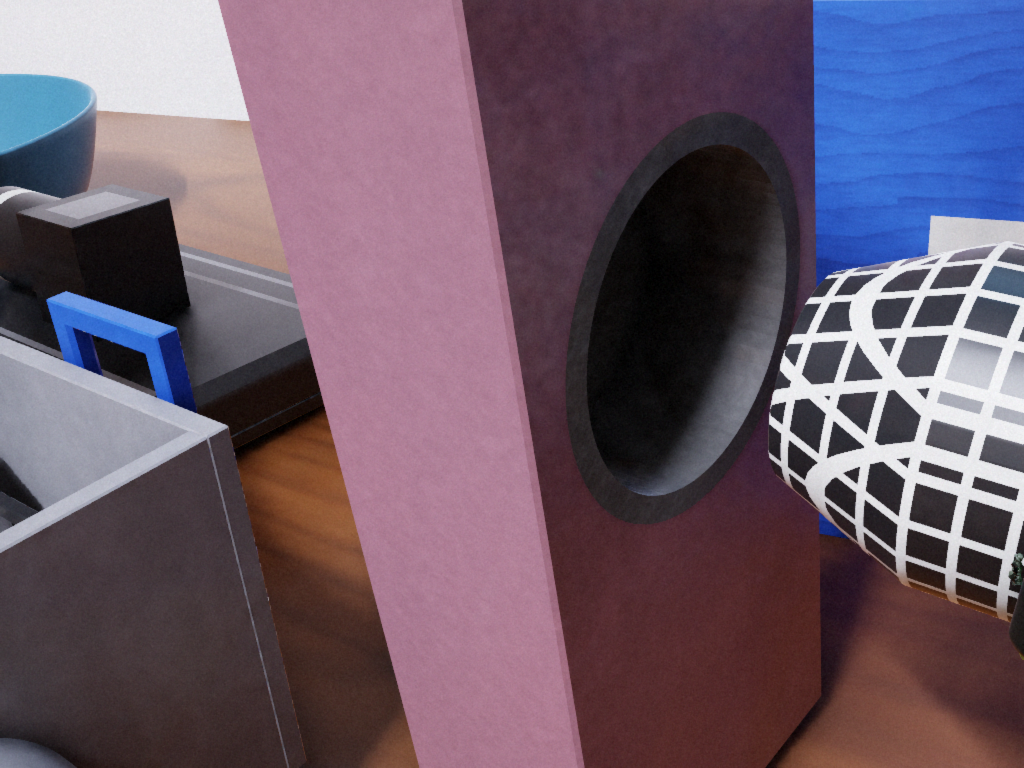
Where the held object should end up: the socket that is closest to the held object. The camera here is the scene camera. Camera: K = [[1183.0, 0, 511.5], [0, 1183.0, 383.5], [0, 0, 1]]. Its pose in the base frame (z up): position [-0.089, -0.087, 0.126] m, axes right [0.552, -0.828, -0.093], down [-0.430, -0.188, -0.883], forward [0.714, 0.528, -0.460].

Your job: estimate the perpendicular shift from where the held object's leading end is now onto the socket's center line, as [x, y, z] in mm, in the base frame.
[1.4, -0.2, 2.1]
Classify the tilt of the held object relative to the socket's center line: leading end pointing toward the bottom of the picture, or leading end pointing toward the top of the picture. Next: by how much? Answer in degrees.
1 degree up
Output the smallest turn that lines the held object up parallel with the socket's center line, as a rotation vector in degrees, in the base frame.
[-4, 1, -6]
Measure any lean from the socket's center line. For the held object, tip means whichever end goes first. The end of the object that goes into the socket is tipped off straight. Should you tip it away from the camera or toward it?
away
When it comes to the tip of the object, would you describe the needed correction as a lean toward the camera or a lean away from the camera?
Away
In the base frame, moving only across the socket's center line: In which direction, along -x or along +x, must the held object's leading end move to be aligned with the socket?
+x
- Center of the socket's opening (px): (696, 325)
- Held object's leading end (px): (811, 375)
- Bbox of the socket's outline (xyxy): [586, 146, 786, 494]
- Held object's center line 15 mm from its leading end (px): (941, 411)
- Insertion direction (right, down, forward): [-0.75, -0.24, 0.61]
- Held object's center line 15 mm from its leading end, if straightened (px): (937, 408)
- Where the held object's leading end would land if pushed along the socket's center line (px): (690, 344)
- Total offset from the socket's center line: 2.5 mm
